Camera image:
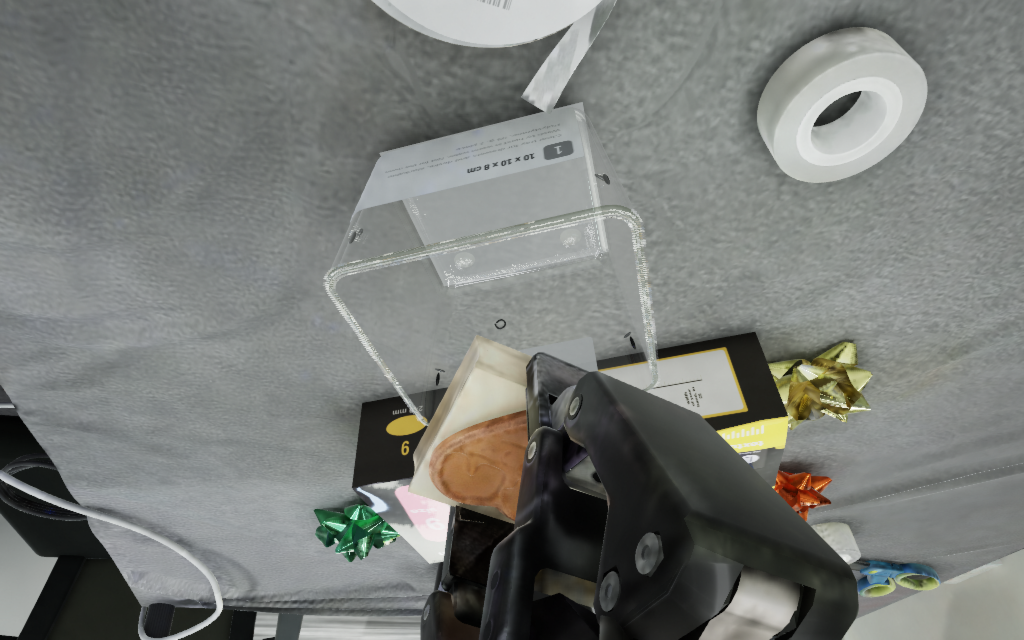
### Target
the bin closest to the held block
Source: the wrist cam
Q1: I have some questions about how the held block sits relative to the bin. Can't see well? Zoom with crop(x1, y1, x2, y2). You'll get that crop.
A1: crop(200, 90, 700, 590)
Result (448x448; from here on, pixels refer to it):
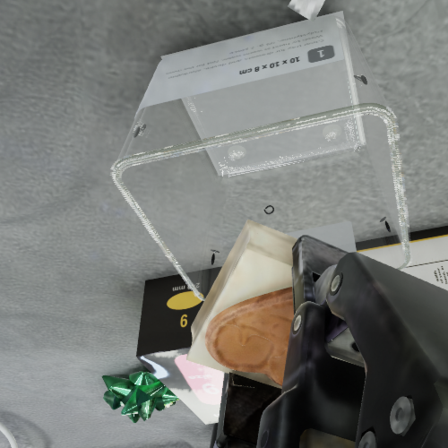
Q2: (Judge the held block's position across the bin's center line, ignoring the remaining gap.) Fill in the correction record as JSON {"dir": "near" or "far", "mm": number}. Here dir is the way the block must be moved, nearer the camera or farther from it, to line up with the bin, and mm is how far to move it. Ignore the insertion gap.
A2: {"dir": "near", "mm": 1.1}
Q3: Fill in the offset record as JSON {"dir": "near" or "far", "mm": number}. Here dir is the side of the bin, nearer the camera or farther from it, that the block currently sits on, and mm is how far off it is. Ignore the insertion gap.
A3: {"dir": "far", "mm": 1.1}
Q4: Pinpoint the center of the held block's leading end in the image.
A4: (282, 298)
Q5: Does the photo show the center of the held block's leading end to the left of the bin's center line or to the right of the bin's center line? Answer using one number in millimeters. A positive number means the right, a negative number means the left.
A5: -0.2
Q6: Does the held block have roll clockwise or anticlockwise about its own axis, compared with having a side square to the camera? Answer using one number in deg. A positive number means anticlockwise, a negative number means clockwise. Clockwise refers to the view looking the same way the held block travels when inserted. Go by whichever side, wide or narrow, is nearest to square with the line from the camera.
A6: -29
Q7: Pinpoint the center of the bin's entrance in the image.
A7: (278, 225)
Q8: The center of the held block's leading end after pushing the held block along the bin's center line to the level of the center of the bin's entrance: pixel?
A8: (278, 227)
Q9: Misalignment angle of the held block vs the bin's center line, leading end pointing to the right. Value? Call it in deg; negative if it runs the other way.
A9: 0
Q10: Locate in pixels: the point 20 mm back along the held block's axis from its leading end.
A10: (285, 337)
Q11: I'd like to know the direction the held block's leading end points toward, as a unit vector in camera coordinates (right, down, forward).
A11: [-0.04, -0.49, 0.87]
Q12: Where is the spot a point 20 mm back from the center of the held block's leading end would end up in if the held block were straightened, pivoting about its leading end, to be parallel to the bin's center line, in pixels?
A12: (286, 349)
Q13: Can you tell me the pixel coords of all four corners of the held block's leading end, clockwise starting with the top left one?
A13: (247, 218), (378, 270), (312, 365), (191, 325)
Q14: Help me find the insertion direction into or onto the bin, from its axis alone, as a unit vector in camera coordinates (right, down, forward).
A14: [-0.05, -0.76, 0.65]
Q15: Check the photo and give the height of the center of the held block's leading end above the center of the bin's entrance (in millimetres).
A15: 32.7 mm
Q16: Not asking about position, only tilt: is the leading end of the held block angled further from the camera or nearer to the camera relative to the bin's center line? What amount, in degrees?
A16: Further, 20°
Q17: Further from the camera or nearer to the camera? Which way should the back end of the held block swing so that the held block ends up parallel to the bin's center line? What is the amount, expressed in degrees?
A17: Further, 20°
